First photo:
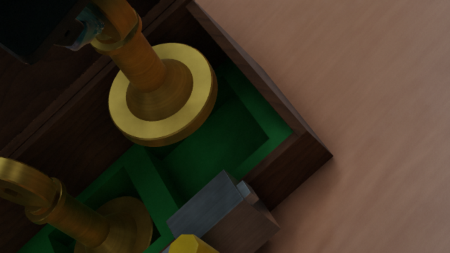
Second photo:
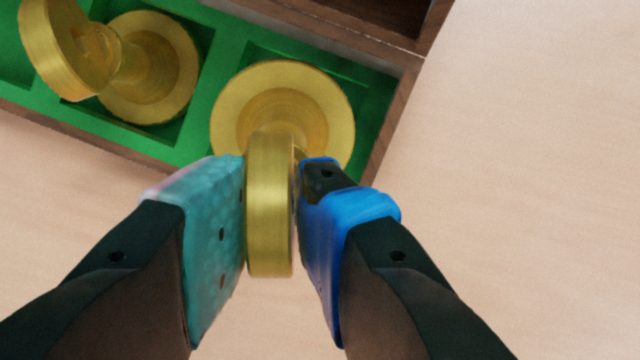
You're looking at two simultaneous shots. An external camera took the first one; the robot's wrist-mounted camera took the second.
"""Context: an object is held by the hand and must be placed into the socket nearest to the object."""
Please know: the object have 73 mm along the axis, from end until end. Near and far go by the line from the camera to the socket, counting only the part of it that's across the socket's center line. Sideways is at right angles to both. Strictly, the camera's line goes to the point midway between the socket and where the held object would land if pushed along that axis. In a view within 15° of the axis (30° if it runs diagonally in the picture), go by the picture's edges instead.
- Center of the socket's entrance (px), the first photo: (203, 143)

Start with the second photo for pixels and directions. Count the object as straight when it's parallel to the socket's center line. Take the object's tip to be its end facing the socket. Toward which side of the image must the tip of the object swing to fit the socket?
Right

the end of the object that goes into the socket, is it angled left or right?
left
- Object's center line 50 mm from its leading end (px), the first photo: (106, 19)

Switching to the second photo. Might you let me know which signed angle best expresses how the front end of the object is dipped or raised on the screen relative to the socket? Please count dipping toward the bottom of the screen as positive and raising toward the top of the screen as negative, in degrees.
-14°
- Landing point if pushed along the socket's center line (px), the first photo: (211, 136)
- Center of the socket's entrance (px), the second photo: (285, 123)
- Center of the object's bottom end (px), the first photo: (165, 97)
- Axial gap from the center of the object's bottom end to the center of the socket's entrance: 30 mm

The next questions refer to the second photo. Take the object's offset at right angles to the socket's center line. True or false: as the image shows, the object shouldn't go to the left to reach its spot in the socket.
False

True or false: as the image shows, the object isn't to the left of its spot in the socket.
True
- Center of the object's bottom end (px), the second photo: (283, 128)
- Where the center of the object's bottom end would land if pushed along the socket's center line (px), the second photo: (296, 128)
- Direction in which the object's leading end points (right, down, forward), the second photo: [-0.02, -0.33, 0.95]
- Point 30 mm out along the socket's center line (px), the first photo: (156, 104)

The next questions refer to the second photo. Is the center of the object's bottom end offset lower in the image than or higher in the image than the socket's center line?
Lower

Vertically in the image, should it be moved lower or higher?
Higher

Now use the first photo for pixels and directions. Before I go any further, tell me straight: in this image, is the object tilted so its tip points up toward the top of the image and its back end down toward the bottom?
No

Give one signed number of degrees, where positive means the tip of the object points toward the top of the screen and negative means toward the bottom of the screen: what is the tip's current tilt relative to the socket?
-8
